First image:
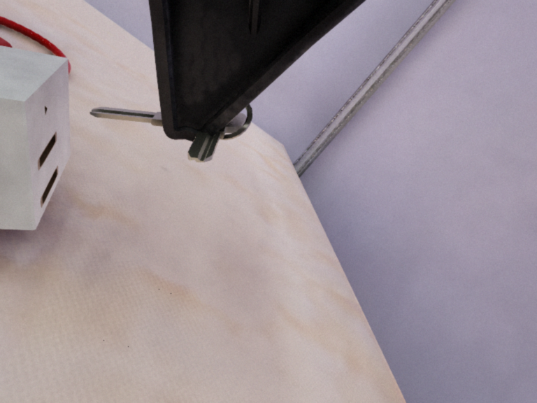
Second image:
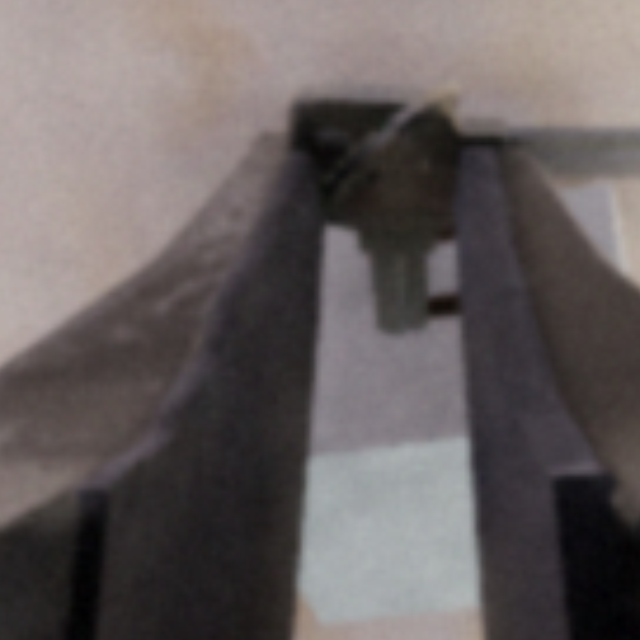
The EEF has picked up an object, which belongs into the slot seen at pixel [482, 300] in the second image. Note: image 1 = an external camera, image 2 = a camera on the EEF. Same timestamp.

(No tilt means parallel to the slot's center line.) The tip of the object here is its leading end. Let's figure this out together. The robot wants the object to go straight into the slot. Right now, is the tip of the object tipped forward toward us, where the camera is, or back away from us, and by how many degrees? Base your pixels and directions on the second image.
Back away from us, 9 degrees.

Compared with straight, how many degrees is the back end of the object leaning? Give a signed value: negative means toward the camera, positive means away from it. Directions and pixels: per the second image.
-9°

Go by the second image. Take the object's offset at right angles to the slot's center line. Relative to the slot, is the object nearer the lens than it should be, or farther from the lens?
Nearer

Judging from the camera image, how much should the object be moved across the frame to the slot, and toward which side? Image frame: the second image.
10.1 mm toward the right

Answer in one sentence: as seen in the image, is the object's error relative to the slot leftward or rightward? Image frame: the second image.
Its error is leftward.

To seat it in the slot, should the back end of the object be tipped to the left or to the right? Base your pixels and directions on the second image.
left

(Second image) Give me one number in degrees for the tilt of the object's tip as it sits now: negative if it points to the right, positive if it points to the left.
+10°
